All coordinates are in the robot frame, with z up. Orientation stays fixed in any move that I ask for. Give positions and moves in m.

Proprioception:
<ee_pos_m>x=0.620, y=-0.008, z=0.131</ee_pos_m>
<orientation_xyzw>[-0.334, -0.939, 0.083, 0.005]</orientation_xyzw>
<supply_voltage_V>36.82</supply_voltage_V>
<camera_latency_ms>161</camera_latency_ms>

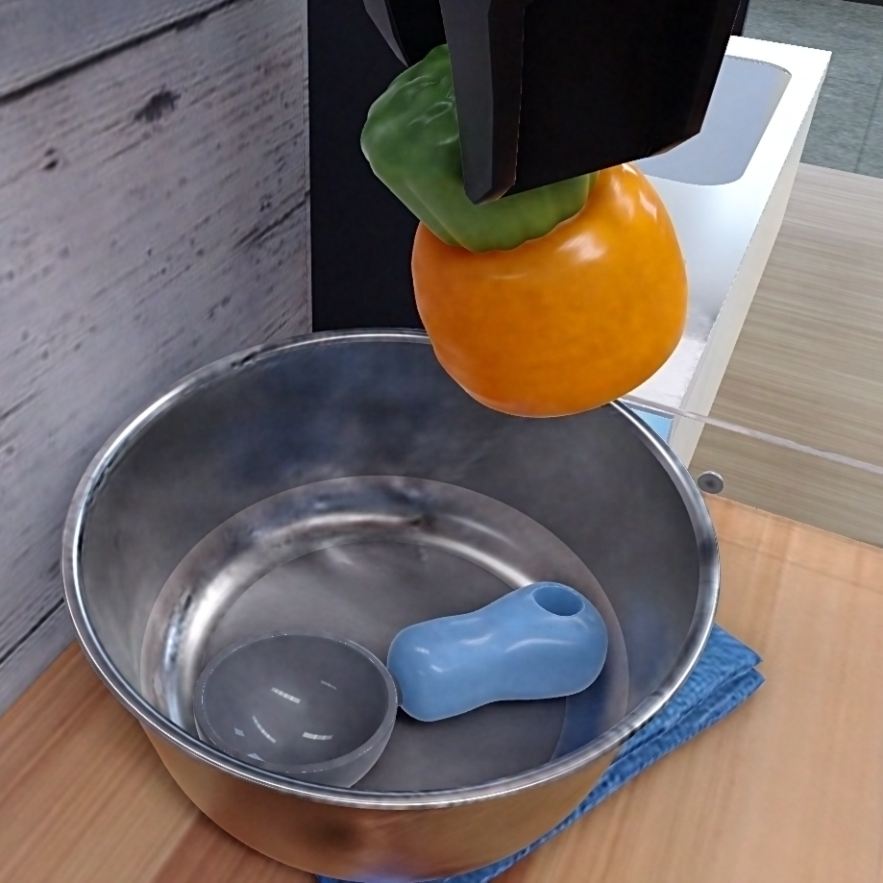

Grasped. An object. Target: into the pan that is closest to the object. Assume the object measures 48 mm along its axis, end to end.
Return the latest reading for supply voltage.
36.82 V
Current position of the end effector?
x=0.620, y=-0.008, z=0.131
